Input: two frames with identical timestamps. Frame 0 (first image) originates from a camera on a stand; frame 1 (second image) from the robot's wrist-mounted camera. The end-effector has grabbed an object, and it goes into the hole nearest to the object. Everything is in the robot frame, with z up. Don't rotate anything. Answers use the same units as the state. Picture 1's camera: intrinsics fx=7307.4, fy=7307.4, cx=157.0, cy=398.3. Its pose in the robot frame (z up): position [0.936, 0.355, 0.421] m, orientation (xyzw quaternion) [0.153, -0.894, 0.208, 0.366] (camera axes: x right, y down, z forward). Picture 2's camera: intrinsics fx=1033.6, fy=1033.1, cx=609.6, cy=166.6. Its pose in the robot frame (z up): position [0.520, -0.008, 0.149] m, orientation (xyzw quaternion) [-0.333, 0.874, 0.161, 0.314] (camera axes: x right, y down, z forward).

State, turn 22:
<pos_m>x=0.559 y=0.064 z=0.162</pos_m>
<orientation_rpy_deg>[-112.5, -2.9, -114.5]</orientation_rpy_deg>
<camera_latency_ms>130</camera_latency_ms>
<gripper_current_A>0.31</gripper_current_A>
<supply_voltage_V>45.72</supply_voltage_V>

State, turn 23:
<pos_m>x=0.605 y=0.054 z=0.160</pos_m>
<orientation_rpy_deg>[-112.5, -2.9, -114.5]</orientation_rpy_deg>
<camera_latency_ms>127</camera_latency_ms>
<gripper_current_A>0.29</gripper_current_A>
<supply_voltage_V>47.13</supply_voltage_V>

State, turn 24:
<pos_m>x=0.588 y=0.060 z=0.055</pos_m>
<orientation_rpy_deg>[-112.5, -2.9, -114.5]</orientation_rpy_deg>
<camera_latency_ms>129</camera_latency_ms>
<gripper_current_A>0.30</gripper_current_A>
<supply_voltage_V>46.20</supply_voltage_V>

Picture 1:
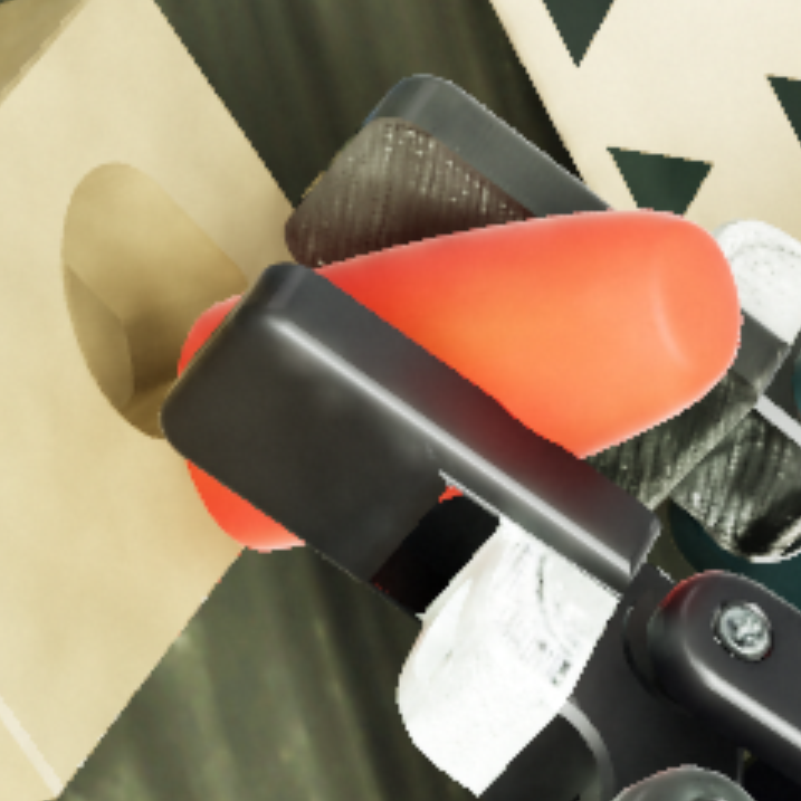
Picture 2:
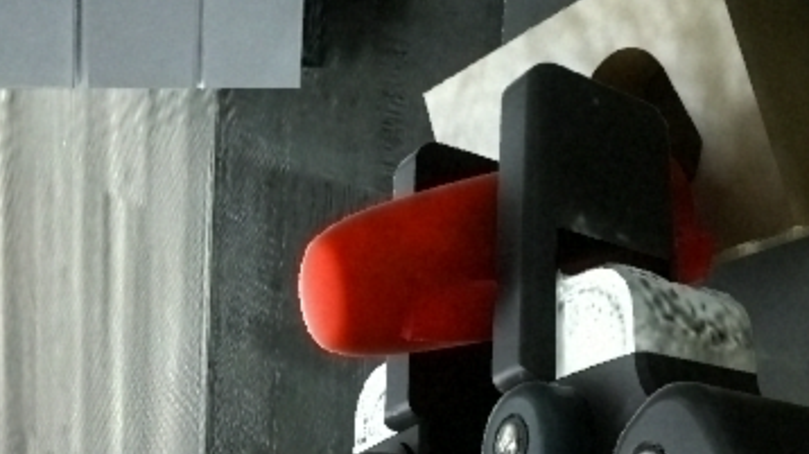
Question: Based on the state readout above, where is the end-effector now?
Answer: x=0.588 y=0.060 z=0.055

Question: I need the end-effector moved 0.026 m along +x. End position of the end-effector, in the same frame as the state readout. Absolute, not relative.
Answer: x=0.614 y=0.060 z=0.055

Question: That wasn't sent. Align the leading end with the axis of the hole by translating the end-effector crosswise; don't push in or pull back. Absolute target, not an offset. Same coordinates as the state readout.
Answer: x=0.601 y=0.054 z=0.055

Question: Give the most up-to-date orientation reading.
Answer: [-112.5, -2.9, -114.5]
